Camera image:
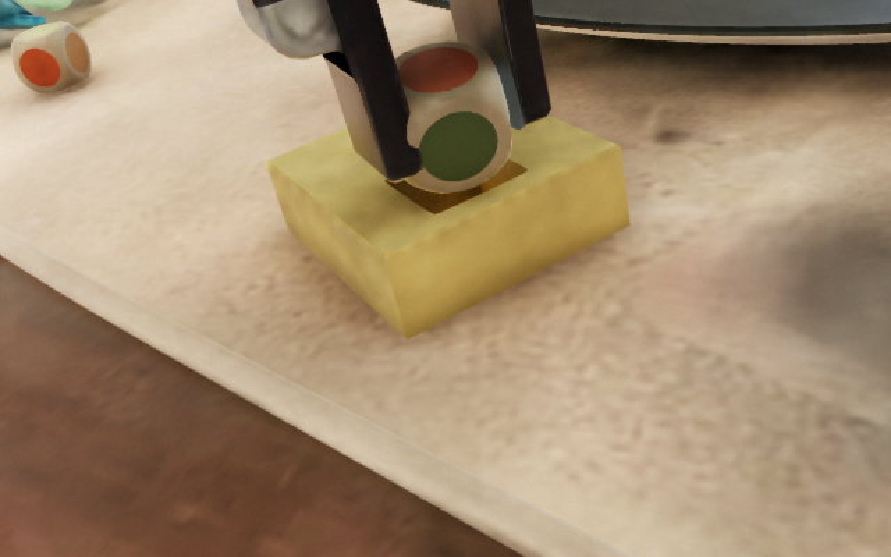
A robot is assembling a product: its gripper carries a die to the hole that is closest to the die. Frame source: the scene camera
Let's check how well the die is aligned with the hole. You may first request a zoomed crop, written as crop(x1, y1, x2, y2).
crop(280, 0, 590, 310)
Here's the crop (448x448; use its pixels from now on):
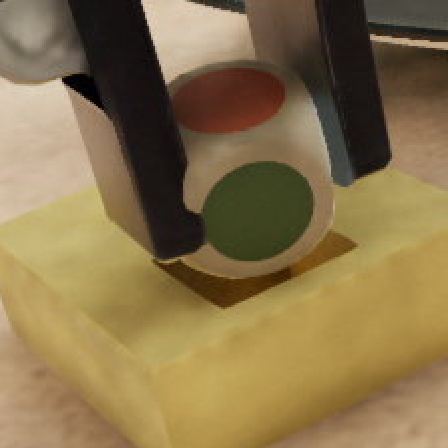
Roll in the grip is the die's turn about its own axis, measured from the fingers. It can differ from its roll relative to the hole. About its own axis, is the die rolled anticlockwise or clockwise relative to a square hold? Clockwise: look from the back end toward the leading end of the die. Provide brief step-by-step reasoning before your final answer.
Across its leading end, its midline runs from (176, 251) to (320, 215)
Square in the fingers, that would run from (181, 261) to (313, 205)
So it's rolled about 14° clockwise
Answer: Clockwise
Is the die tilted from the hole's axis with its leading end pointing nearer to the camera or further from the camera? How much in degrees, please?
Further, 12°
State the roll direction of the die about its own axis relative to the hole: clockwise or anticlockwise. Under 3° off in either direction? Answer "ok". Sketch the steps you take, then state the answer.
Across its leading end, its midline runs from (176, 251) to (320, 215)
Matched to the hole, that would run from (184, 264) to (310, 203)
So it's rolled about 18° clockwise
Answer: Clockwise
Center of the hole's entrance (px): (252, 253)
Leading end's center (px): (248, 233)
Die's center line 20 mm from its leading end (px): (230, 108)
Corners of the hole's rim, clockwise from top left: (147, 260), (277, 201), (362, 245), (223, 311)
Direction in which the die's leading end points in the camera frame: [0.12, 0.71, 0.69]
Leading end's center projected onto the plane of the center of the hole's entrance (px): (253, 252)
